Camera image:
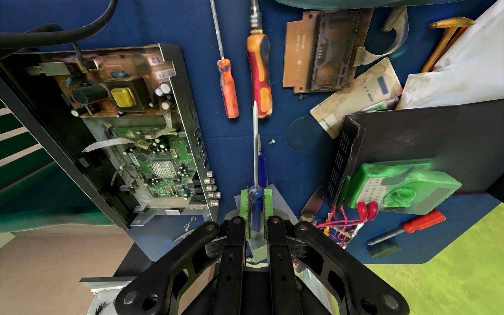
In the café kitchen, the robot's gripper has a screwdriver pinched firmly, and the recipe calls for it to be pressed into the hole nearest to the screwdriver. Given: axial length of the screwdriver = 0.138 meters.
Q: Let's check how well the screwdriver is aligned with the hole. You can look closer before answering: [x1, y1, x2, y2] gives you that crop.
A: [200, 160, 300, 260]
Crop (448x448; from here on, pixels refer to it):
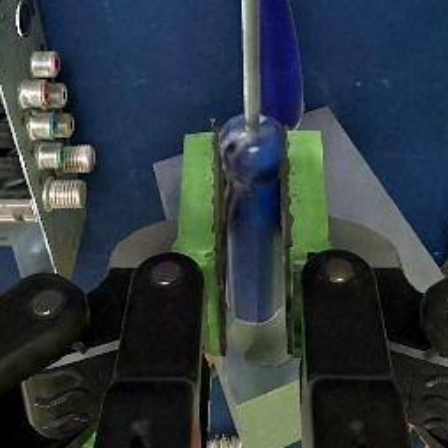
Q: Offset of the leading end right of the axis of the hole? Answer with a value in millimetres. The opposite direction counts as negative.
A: -2
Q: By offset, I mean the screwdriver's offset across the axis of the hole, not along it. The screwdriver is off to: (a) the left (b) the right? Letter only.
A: a
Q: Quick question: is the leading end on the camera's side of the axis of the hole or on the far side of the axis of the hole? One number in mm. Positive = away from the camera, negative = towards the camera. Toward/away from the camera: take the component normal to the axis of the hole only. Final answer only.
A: -3
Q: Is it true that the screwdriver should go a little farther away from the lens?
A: Yes
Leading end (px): (254, 301)
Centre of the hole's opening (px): (267, 330)
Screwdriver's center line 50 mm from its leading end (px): (252, 162)
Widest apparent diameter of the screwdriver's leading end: 56 px
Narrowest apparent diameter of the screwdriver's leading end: 50 px
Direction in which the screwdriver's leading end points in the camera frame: [0.02, 0.84, 0.55]
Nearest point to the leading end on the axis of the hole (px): (261, 290)
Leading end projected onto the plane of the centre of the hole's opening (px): (260, 341)
